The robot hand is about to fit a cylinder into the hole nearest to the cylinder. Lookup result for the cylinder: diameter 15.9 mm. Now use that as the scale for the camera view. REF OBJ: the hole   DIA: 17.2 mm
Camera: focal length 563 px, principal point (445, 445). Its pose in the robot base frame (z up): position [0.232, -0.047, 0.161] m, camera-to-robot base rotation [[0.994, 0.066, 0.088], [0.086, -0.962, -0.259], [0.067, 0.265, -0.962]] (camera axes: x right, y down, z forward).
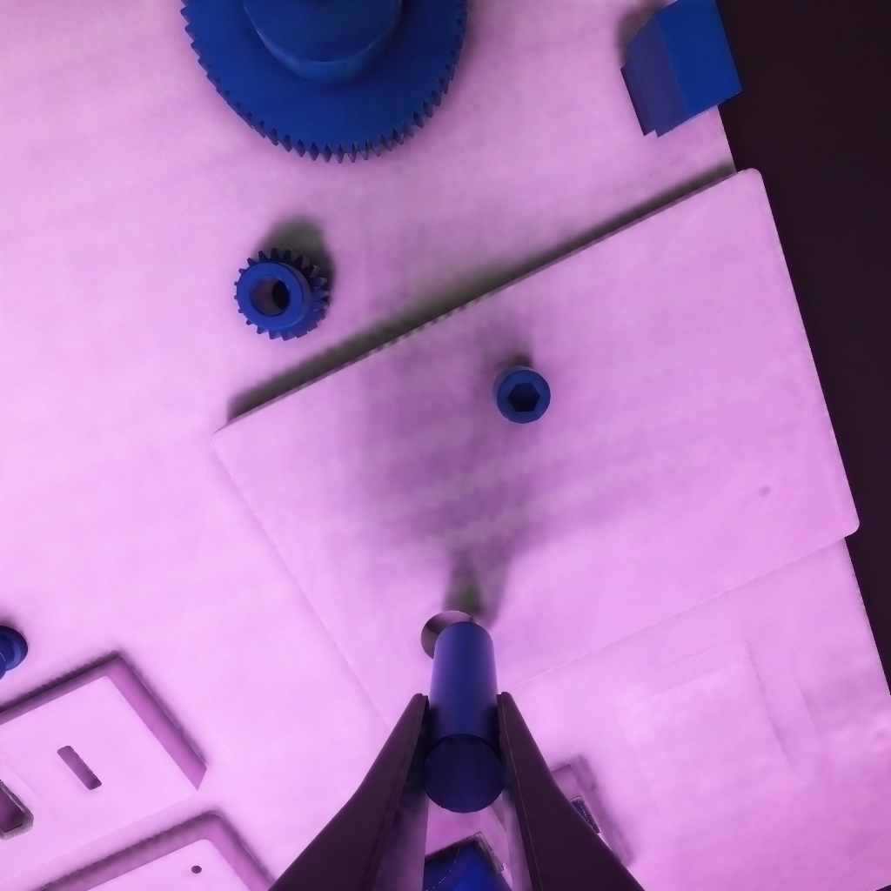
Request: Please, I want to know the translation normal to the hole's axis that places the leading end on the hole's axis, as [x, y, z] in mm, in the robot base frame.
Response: [-2.7, -3.0, 0.0]

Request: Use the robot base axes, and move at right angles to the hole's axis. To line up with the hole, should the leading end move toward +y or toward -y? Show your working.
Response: Move to the right ≈ -3.3 mm, along [0.98, 0.22, 0.00]
Move away from the viewer ≈ 2.3 mm, along [0.22, -0.98, 0.00]
y: -3.3 × 0.22 + 2.3 × -0.98 = -3.0 mm
Final answer: -y

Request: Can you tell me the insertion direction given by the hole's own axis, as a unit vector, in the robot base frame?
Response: [0.00, 0.00, -1.00]

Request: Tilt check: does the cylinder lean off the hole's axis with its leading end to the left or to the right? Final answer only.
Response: right

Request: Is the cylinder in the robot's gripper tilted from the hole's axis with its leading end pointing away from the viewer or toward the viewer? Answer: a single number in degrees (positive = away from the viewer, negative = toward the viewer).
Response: 10

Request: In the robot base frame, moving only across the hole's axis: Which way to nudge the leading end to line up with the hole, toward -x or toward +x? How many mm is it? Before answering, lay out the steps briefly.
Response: Move to the right ≈ -3.3 mm, along [0.98, 0.22, 0.00]
Move away from the viewer ≈ 2.3 mm, along [0.22, -0.98, 0.00]
x: -3.3 × 0.98 + 2.3 × 0.22 = -2.7 mm
Final answer: -x, 2.7 mm

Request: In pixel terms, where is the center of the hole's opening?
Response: (451, 637)

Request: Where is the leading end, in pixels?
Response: (464, 648)

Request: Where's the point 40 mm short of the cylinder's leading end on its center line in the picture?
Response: (463, 742)

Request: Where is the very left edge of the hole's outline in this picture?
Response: (421, 642)

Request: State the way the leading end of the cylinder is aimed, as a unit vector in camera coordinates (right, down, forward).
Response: [0.04, -0.11, 0.99]

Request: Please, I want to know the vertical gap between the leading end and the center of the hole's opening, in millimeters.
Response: 9.3 mm

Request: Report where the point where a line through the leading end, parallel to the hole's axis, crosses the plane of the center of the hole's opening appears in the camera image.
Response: (461, 628)
